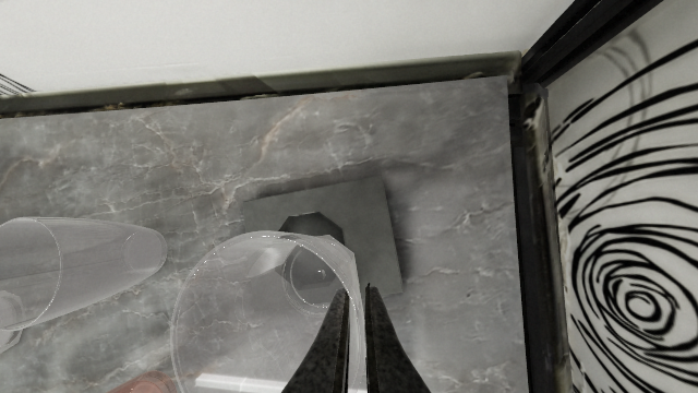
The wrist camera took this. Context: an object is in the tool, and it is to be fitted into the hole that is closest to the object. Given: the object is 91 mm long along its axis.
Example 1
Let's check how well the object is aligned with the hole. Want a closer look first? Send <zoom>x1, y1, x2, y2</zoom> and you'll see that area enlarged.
<zoom>220, 183, 430, 393</zoom>
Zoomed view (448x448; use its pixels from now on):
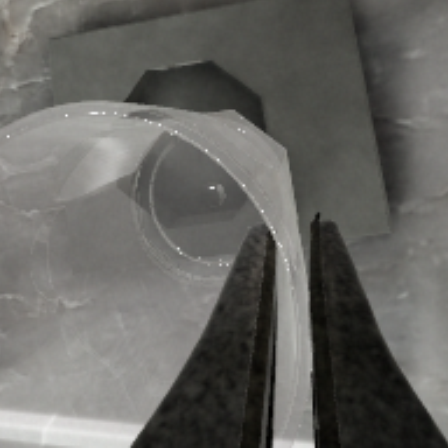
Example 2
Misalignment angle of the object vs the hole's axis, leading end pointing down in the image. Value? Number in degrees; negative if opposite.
0
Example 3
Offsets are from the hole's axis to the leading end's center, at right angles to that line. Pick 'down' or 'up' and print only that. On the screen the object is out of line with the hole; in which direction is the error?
down
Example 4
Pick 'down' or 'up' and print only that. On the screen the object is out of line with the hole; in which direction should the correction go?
up
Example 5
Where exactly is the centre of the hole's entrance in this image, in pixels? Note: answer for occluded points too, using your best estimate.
(188, 142)
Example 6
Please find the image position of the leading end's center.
(214, 193)
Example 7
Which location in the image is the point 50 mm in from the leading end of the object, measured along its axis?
(168, 242)
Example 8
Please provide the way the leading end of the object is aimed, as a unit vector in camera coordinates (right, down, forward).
[0.12, 0.10, 0.99]
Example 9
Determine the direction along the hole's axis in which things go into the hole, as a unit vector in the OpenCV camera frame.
[0.12, 0.10, 0.99]
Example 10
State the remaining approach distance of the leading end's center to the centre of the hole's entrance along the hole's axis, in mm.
Hard to tell at this size: roughly 0 to 15 mm. A closer look would help.
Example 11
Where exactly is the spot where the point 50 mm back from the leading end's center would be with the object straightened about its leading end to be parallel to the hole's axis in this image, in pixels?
(169, 243)
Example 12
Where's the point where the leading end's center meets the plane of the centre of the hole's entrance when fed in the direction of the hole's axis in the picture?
(215, 192)
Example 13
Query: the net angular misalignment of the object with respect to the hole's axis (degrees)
0°
